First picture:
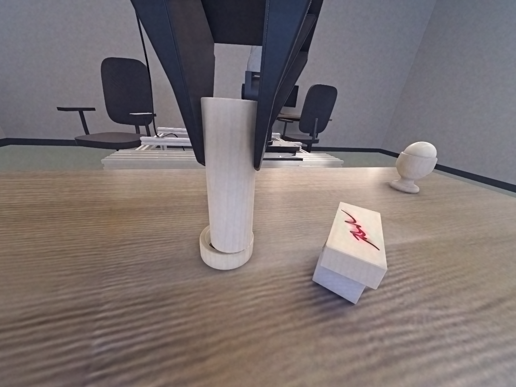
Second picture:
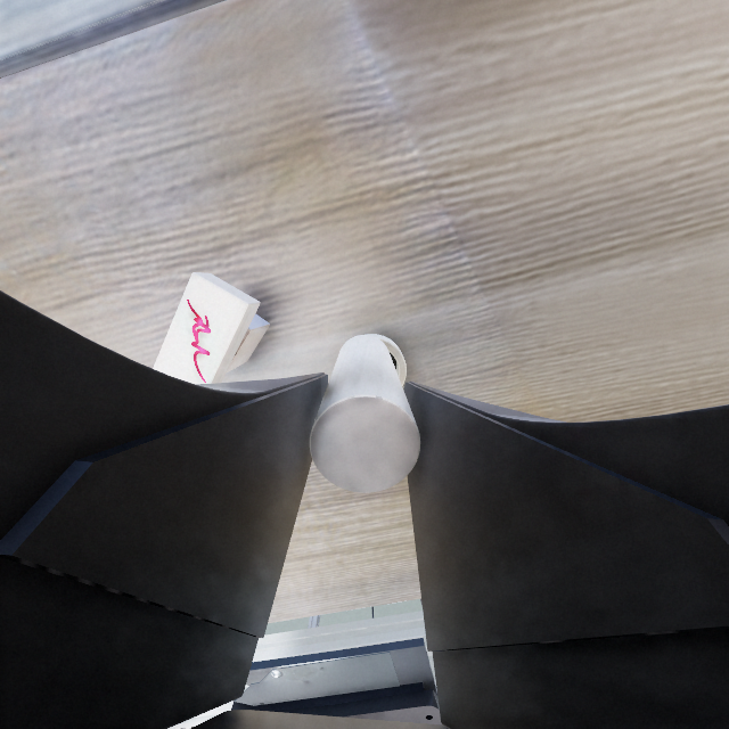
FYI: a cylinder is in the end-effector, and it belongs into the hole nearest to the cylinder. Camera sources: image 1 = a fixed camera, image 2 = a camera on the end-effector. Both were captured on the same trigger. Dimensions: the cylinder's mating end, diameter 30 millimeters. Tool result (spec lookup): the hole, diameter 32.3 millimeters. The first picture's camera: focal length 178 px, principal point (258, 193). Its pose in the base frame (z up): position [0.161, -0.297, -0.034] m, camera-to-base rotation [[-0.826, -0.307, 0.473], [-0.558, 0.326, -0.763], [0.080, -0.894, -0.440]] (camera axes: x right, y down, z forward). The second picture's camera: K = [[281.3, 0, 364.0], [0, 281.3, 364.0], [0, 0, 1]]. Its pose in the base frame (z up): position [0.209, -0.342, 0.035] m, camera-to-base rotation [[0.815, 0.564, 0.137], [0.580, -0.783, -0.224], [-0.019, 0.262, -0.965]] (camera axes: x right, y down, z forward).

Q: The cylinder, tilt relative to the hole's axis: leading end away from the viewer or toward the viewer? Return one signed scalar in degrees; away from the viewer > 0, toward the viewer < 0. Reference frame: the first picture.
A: -1
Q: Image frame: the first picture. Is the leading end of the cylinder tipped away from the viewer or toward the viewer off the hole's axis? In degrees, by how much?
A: Toward, 1°
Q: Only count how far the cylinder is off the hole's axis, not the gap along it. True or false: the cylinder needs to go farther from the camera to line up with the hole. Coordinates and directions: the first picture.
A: True
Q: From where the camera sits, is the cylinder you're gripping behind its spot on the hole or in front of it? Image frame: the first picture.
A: In front
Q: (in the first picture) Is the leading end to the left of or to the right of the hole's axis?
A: Right
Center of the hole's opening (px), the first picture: (227, 234)
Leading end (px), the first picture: (231, 238)
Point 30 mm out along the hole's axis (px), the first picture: (227, 202)
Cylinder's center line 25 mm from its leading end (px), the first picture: (231, 209)
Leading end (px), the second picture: (364, 360)
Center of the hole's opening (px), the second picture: (371, 372)
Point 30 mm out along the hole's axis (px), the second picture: (371, 389)
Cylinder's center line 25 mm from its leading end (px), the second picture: (364, 373)
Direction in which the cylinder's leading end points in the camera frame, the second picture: [0.00, -0.27, 0.96]
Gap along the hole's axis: 4 mm
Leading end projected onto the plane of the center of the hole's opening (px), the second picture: (364, 358)
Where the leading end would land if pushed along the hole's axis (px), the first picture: (231, 242)
